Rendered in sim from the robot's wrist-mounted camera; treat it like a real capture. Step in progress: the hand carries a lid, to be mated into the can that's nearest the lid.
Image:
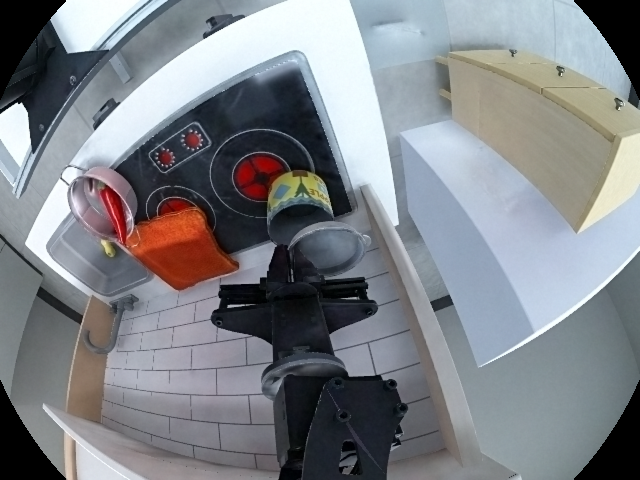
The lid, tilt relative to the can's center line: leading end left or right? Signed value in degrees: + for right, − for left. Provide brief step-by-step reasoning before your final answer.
Leading end at [325, 246]
10 mm back along its center line: [327, 256]
If it were straight, that would be at [326, 256]
The difference has a component of 0.0 px right
At about 1.26 px/mm, that's 0.0 / 1.26 = 0.0 mm
Its rear end leans asin(0.0 / 10) = 0° that way
Final answer: 0

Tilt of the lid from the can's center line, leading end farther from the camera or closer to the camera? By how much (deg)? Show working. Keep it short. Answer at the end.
Leading end at [325, 246]
10 mm back along its center line: [327, 256]
If it were straight, that would be at [326, 256]
The difference has a component of 0.1 px farther from the camera
At about 0.77 px/mm, that's 0.1 / 0.77 = 0.1 mm
Its rear end leans asin(0.1 / 10) = 1° that way, so its leading end points closer to the camera
Final answer: Closer, 1°

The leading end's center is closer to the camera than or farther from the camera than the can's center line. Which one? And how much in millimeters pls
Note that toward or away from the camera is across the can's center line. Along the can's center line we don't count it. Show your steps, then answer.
Leading end at [325, 246], can at [301, 229]
Gap along the axis ≈ 28.8 mm
Pushed straight in, it lands at [320, 222]
Its miss has a component of 4.1 px closer to the camera
Scale that way ≈ 0.78 px/mm
Offset = 4.1 / 0.78 = 5.3 mm
Final answer: Closer, 5.3 mm
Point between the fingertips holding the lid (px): [289, 256]
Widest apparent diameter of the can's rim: 64 px
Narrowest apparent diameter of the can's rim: 45 px
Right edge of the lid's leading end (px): [359, 241]
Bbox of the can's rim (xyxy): [269, 204, 332, 250]
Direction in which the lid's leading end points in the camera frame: [-0.13, -0.75, 0.65]
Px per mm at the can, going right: 1.1
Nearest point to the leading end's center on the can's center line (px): [304, 253]
